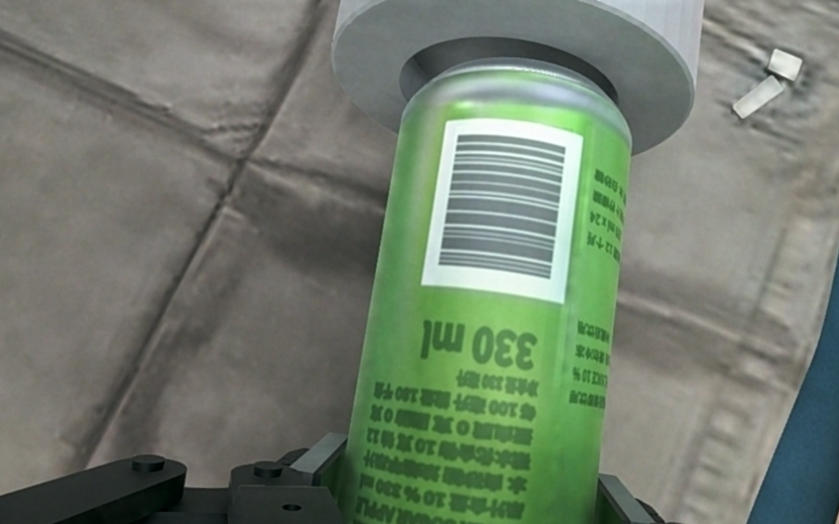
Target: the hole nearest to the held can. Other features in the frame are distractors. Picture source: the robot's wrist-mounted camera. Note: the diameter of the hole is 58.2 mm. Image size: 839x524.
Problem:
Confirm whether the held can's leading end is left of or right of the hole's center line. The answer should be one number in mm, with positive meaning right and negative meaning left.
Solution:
3.2
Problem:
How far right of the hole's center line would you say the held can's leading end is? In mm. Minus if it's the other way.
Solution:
3.2
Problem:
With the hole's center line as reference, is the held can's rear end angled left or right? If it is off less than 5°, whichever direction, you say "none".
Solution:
none
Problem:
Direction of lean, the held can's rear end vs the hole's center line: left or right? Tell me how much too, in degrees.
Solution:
Right, 1°
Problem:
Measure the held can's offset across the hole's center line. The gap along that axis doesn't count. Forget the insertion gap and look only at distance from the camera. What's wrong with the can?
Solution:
Too close to the camera.
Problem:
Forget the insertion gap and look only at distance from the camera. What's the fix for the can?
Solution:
Move it away from the camera.
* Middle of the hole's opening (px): (507, 101)
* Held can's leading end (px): (519, 107)
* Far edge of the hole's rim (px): (501, 145)
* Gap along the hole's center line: 5.2 mm
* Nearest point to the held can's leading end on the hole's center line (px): (504, 119)
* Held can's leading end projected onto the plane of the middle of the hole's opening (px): (521, 88)
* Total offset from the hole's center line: 8.6 mm
